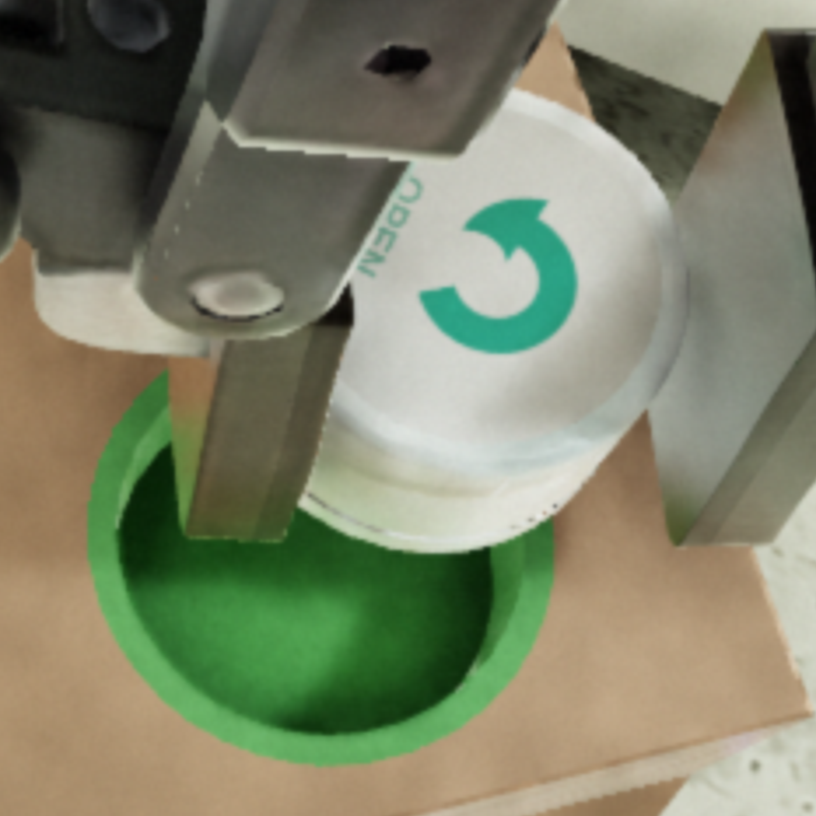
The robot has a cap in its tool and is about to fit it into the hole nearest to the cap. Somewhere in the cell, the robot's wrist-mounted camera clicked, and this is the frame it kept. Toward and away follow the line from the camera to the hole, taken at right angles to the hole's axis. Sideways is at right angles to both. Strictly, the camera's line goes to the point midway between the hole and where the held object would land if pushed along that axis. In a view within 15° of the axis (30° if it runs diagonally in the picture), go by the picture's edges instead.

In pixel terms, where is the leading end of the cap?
(419, 366)

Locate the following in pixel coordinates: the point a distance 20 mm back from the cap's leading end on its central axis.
(466, 281)

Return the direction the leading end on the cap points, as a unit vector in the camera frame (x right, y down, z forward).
[0.02, 0.36, 0.93]

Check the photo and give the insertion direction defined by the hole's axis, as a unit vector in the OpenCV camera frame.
[0.04, 0.35, 0.94]

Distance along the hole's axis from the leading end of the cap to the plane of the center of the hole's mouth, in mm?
Can't tell exactly when looking along the axis: about 0 to 15 mm. A side view would help.

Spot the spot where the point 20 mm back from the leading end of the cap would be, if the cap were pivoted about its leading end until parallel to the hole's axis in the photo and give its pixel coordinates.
(461, 282)

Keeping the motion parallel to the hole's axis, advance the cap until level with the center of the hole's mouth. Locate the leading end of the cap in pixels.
(408, 388)

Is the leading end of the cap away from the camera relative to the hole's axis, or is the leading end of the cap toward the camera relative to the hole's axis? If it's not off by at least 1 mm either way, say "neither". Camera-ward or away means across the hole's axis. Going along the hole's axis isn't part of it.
away

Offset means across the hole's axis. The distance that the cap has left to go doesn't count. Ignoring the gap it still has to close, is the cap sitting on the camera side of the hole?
No

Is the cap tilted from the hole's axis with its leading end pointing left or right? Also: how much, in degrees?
left, 1°

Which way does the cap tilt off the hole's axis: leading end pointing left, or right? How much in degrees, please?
left, 1°

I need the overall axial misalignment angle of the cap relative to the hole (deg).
1°
